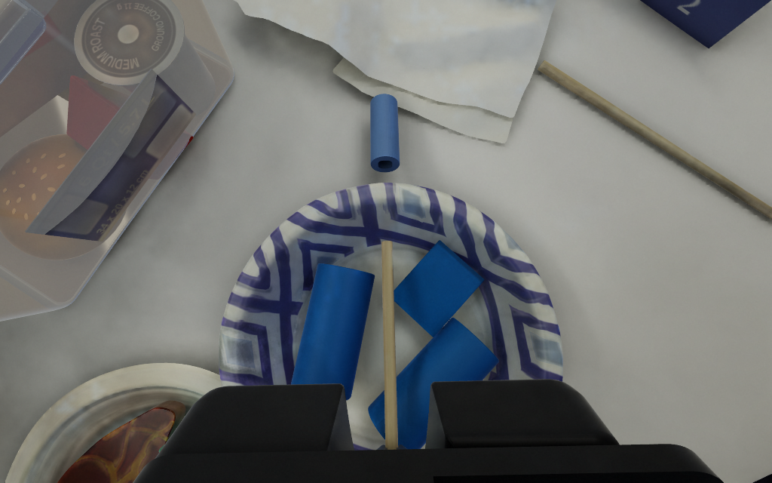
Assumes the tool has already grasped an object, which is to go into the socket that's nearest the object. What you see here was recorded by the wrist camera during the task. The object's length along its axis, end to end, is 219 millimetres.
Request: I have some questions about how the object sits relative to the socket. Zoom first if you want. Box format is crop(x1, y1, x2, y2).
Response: crop(270, 130, 440, 300)
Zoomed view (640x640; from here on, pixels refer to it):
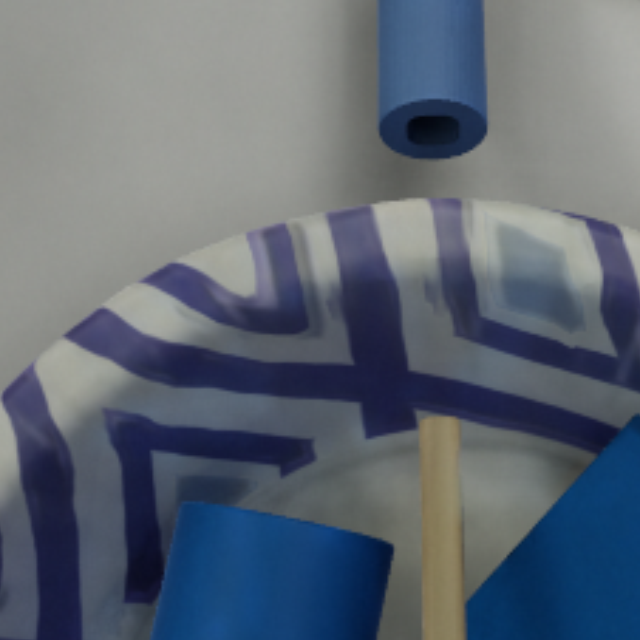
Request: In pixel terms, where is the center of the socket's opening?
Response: (433, 130)
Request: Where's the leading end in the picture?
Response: (439, 422)
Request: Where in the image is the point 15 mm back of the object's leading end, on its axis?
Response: (442, 537)
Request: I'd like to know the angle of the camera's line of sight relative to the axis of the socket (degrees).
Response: 56.9
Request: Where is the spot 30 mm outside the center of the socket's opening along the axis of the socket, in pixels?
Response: (437, 332)
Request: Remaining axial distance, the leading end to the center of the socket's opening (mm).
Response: 40.9 mm
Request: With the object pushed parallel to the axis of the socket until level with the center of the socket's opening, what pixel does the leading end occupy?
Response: (433, 144)
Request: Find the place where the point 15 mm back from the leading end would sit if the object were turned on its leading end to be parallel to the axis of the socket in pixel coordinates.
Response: (442, 537)
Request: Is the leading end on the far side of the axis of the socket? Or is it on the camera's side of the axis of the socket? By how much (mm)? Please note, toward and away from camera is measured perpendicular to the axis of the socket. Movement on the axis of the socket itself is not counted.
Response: 3.3 mm to the far side
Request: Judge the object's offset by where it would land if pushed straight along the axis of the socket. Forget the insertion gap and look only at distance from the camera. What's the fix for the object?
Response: Move it toward the camera.
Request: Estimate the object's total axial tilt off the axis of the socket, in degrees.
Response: 1.5
